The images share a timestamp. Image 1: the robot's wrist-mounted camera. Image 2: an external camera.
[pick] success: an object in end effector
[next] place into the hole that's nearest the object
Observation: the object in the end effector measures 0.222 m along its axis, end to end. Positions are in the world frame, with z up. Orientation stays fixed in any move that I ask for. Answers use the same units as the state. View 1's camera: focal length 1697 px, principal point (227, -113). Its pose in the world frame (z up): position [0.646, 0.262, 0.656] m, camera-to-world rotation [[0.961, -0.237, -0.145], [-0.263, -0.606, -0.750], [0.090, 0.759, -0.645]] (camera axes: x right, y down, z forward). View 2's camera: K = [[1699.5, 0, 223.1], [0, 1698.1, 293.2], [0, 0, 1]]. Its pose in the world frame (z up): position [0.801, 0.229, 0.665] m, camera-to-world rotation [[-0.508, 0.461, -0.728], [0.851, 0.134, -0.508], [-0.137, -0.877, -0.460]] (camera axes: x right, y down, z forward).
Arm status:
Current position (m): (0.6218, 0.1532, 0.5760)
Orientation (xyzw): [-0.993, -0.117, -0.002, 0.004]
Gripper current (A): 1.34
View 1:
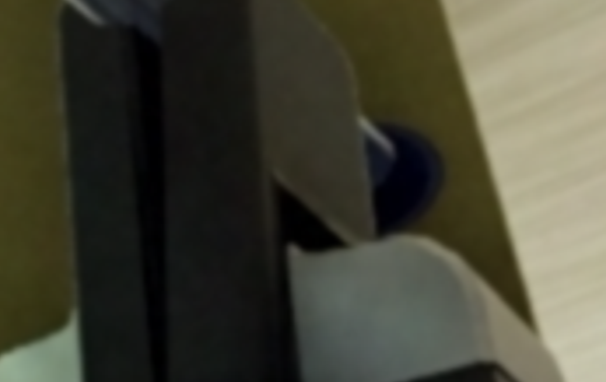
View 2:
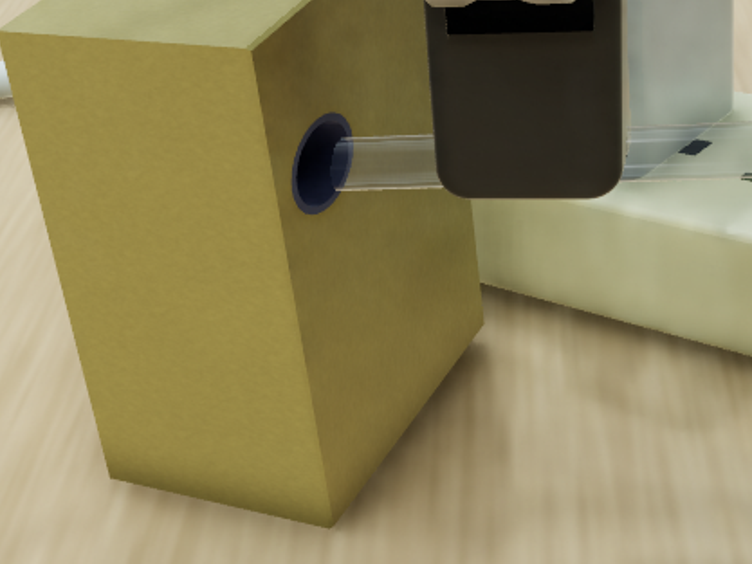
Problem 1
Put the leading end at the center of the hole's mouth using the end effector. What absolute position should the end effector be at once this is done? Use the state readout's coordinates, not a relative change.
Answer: (0.6219, 0.1508, 0.5759)
